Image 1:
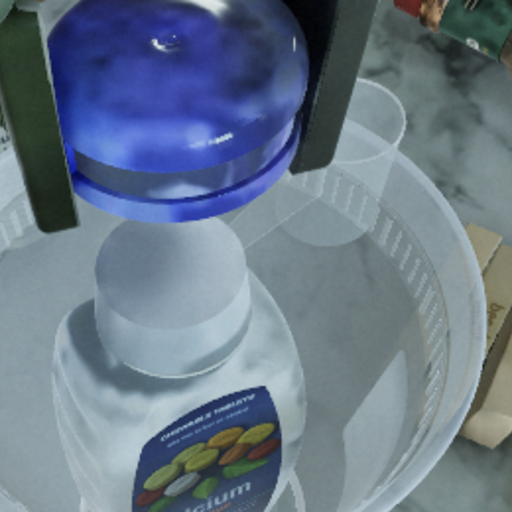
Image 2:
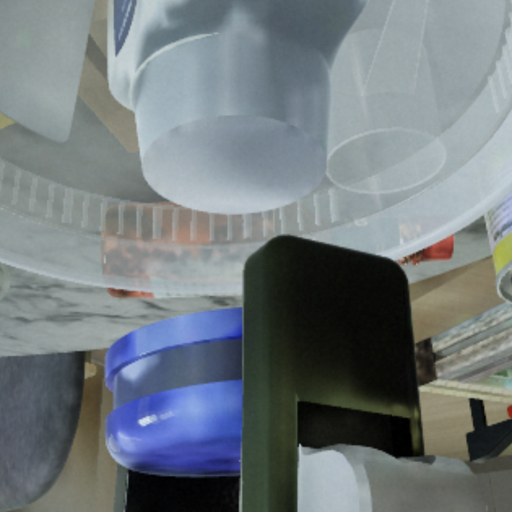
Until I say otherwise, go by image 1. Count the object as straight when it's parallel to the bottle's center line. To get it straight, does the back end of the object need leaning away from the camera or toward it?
Toward the camera

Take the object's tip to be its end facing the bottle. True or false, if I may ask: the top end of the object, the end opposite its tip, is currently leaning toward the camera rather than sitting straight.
False

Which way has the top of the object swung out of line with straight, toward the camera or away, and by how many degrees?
Away from the camera, 3.9°

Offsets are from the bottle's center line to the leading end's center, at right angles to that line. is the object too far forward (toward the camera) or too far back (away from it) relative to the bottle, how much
too far back, 2 mm

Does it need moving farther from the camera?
No.

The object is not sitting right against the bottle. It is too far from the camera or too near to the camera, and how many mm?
Too far from the camera, by 2 mm.

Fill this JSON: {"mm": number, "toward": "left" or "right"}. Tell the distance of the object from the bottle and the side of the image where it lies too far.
{"mm": 2, "toward": "right"}

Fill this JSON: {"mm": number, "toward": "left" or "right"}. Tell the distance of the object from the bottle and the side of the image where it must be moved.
{"mm": 2, "toward": "left"}
